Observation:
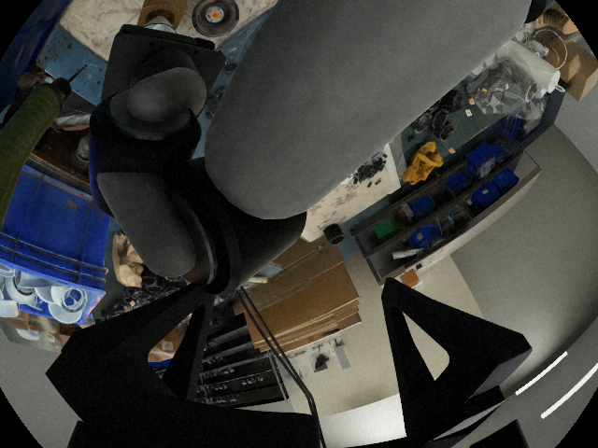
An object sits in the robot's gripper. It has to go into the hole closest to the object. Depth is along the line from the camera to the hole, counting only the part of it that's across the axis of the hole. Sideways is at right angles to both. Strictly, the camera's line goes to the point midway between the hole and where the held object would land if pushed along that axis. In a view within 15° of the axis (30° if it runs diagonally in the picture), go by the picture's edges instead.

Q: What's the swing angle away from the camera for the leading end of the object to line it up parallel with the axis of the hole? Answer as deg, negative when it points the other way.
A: -1.8
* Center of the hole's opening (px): (159, 19)
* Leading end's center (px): (160, 19)
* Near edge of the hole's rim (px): (162, 9)
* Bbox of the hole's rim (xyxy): [145, 9, 175, 28]
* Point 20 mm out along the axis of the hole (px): (157, 30)
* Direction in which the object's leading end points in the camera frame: [-0.10, -0.99, -0.09]
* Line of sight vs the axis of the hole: 46.1 degrees
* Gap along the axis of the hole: 2 mm
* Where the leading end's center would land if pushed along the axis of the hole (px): (160, 18)
